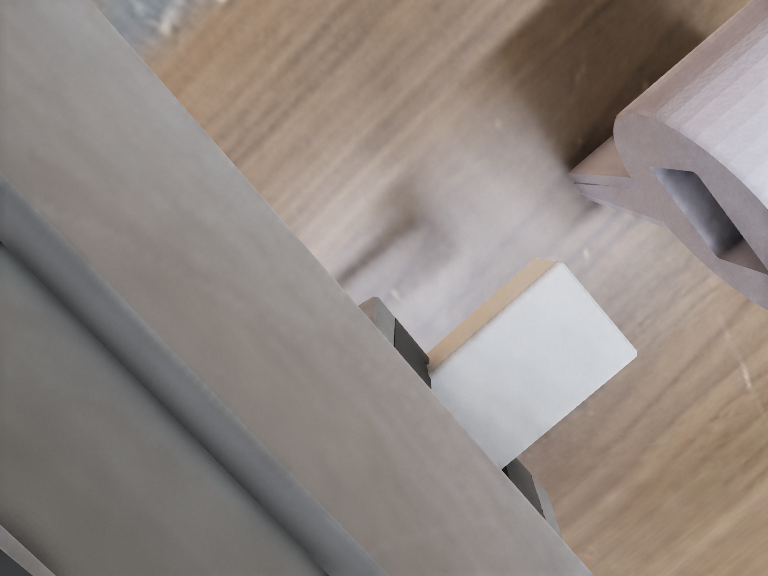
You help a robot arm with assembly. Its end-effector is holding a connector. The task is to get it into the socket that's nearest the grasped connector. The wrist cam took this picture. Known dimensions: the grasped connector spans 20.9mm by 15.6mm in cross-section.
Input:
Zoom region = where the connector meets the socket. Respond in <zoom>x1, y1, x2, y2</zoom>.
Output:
<zoom>328, 30, 768, 470</zoom>
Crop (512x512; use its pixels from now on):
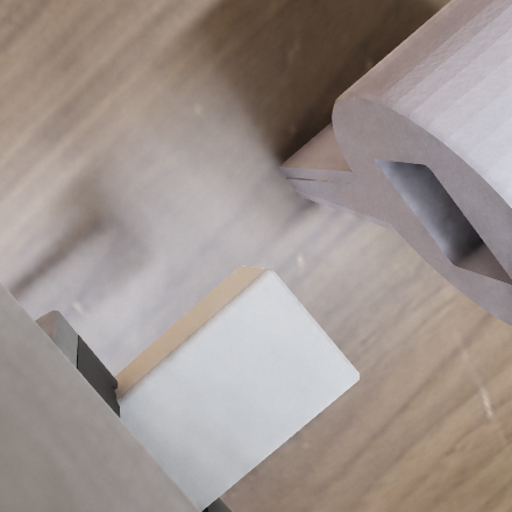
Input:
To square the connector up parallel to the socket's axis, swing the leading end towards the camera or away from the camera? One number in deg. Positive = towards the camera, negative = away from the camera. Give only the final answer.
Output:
4
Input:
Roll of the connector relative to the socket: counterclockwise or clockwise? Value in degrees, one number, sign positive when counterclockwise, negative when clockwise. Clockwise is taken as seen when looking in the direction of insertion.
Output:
7
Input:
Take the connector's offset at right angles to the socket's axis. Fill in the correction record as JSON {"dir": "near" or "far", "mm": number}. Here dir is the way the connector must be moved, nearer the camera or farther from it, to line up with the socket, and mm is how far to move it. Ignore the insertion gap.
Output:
{"dir": "far", "mm": 2}
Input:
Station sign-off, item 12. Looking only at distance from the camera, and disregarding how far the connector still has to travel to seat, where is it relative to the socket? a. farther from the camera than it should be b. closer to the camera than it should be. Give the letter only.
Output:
b
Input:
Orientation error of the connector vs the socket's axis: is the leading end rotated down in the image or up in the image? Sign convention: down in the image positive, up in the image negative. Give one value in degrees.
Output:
-1
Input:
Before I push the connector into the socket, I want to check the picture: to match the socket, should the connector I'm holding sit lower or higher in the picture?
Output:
lower
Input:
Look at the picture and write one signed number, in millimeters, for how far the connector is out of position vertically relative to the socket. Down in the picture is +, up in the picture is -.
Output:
-2 mm
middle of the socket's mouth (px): (441, 219)
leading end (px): (300, 316)
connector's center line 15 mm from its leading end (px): (224, 382)
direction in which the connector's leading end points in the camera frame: [0.75, -0.66, -0.02]
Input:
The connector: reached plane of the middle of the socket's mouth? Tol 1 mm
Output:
no
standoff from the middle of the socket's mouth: 25 mm
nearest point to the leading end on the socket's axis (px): (309, 328)
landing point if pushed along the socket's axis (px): (434, 205)
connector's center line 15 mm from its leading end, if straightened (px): (222, 380)
